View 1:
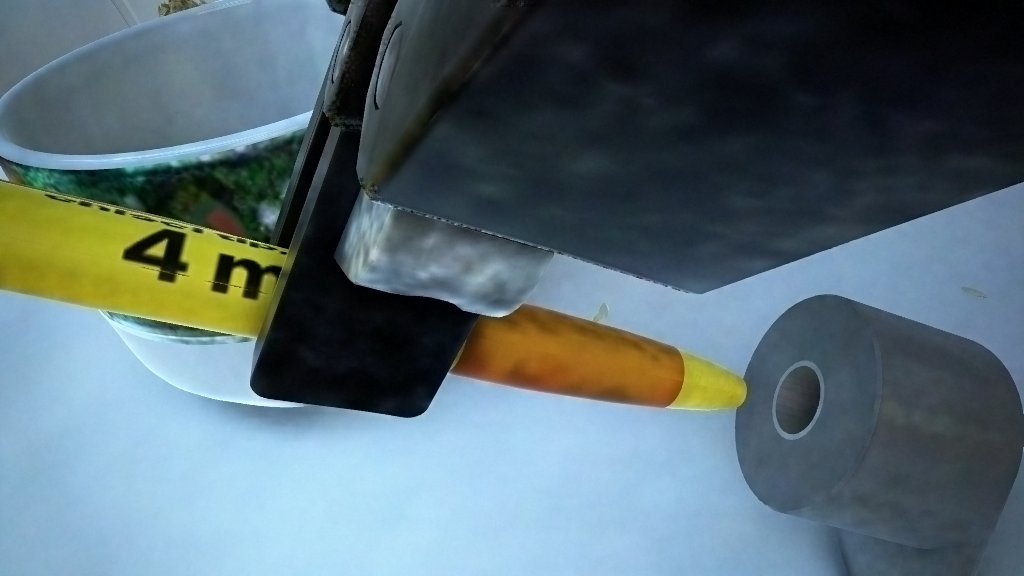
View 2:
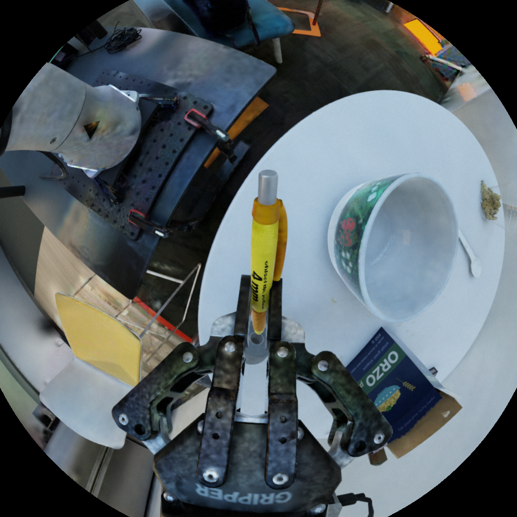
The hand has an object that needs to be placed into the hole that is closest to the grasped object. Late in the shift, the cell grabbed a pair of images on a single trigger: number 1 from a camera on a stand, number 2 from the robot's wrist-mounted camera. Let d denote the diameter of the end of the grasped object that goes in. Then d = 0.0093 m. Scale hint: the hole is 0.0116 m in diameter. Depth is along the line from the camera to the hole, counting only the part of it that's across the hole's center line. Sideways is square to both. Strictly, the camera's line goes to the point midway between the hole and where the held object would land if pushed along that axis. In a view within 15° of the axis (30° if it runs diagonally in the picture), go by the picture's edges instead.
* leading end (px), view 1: (737, 392)
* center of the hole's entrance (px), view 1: (797, 399)
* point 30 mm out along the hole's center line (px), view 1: (634, 351)
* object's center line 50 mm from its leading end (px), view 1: (457, 333)
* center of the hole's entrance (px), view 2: (256, 338)
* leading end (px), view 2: (258, 332)
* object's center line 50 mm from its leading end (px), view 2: (260, 305)
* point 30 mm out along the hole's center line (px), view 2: (264, 324)
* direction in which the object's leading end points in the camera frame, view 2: [-0.02, 0.67, 0.74]
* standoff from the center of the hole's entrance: 10 mm
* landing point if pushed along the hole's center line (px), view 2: (256, 336)
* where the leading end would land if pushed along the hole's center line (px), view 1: (792, 408)

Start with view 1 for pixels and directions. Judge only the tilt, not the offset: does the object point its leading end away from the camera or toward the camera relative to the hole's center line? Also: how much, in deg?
away, 11°

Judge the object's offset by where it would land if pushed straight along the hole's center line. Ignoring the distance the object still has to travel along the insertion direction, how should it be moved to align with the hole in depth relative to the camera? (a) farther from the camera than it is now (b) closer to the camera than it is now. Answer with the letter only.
b

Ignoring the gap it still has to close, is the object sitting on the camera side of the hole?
No

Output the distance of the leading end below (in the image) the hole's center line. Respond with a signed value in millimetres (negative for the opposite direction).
2

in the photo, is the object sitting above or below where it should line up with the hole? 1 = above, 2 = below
2

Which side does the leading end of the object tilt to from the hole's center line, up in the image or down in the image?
up

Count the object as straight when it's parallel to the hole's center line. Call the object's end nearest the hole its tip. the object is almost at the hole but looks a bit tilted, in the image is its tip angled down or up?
its tip is angled up.

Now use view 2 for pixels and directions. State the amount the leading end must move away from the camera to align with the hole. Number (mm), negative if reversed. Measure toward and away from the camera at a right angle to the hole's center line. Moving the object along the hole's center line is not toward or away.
-1

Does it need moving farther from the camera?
No.

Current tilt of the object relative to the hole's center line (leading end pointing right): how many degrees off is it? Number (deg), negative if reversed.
9

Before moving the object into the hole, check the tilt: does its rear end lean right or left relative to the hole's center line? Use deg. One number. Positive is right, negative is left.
-9

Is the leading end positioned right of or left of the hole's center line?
left

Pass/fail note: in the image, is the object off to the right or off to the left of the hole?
Off to the left
